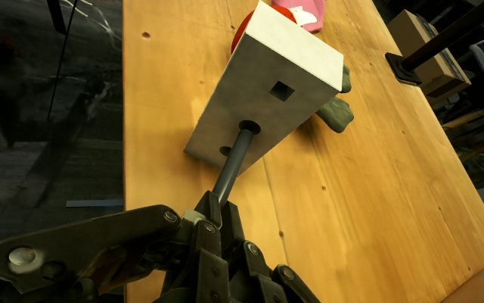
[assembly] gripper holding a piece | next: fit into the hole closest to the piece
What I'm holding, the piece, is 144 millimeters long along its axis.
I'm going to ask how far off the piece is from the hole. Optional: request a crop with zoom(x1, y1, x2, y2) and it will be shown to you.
zoom(210, 80, 310, 180)
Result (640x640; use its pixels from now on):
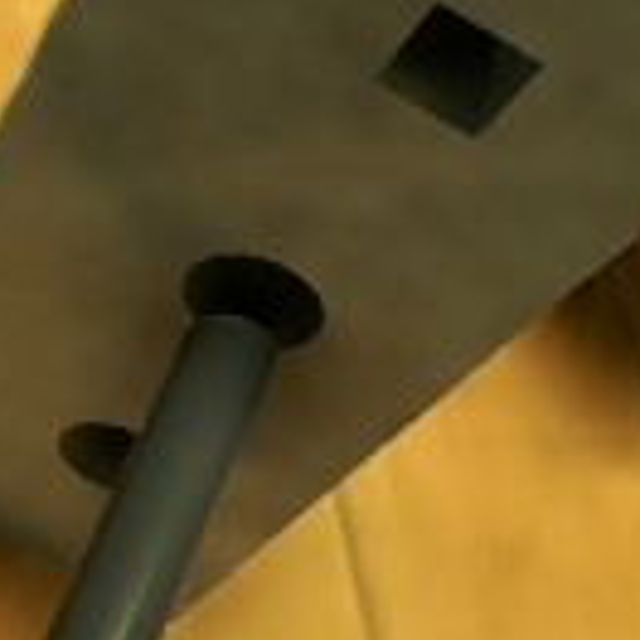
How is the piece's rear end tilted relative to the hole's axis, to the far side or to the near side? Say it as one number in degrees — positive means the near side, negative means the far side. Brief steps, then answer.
Leading end at [238, 335]
30 mm back along its center line: [147, 546]
If it were straight, that would be at [169, 547]
The difference has a component of 7.0 px to the far side
At about 4.48 px/mm, that's 7.0 / 4.48 = 1.6 mm
Its rear end leans asin(1.6 / 30) = 3° that way, so its leading end points to the near side
So: -3
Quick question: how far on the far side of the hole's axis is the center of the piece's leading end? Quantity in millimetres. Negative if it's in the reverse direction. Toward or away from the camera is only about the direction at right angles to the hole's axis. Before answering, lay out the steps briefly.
Leading end at [238, 335], hole at [252, 303]
Gap along the axis ≈ 2.5 mm
Pushed straight in, it lands at [243, 319]
Its miss has a component of 17.4 px to the far side
Scale that way ≈ 5.25 px/mm
Offset = 17.4 / 5.25 = 3.3 mm
So: 3.3
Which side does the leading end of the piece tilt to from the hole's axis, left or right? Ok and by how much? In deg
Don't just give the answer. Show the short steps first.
Leading end at [238, 335]
30 mm back along its center line: [147, 546]
If it were straight, that would be at [169, 547]
The difference has a component of 22.1 px left
At about 9.25 px/mm, that's 22.1 / 9.25 = 2.4 mm
Its rear end leans asin(2.4 / 30) = 5° that way, so its leading end points right
So: 5 degrees right
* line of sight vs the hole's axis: 52 degrees
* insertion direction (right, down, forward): [0.26, -0.80, 0.54]
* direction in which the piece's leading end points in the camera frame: [0.34, -0.80, 0.49]
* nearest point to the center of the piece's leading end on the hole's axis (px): [247, 320]
